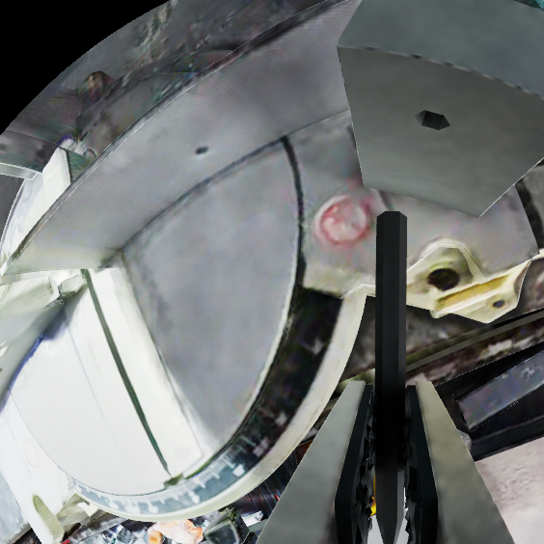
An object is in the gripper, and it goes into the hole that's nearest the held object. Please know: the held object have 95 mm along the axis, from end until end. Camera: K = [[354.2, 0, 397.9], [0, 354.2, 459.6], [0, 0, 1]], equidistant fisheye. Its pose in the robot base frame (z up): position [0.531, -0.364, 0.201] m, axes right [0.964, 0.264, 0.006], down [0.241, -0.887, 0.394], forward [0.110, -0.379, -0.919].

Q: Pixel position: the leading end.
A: (391, 215)

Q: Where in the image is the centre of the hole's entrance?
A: (431, 120)

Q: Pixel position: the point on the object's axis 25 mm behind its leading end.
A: (390, 305)

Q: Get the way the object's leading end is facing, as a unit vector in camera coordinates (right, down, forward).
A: [0.01, -0.96, -0.27]

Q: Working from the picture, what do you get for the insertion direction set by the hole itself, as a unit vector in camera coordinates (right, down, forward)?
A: [0.26, -0.89, -0.38]

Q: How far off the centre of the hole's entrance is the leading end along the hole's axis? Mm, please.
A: 31 mm

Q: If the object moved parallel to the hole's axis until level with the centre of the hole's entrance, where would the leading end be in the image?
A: (423, 122)

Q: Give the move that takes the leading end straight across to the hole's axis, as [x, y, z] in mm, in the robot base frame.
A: [2.2, 0.0, 2.1]

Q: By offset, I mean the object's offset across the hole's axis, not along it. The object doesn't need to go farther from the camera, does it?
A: No, it doesn't.

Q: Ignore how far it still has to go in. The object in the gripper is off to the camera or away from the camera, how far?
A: Away from the camera, 2 mm.

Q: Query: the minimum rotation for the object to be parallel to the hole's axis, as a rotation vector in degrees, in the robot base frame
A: [8, 0, -15]

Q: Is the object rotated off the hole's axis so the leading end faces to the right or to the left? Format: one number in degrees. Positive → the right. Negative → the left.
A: -14

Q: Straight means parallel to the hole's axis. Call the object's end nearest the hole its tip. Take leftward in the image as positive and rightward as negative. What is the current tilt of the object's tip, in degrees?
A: 14°

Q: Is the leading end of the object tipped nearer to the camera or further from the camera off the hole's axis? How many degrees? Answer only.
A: 9 deg further

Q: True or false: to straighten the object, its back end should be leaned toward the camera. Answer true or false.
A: false
